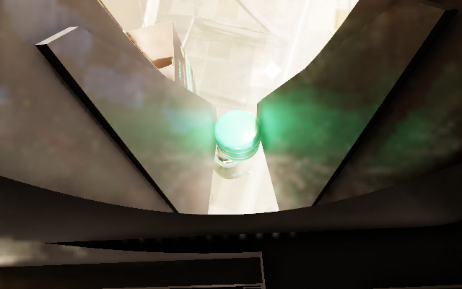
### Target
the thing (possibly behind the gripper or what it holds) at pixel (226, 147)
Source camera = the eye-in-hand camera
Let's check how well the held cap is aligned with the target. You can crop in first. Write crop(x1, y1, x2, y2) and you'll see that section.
crop(180, 90, 280, 190)
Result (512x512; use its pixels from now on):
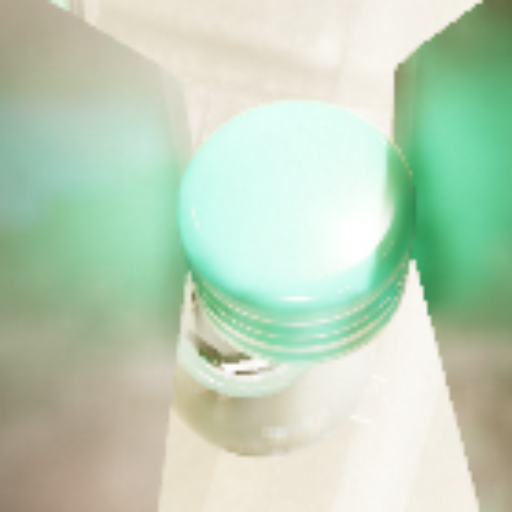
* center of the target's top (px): (240, 293)
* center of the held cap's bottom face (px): (299, 264)
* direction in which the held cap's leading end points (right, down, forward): [0.06, 0.44, 0.90]
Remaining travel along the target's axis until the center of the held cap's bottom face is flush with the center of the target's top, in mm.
Hard to tell from nearly end-on: roughly 14 to 28 mm. A look from the side would settle it.
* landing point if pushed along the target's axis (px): (300, 288)
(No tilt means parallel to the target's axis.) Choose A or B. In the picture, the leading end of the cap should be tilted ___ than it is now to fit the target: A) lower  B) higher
B
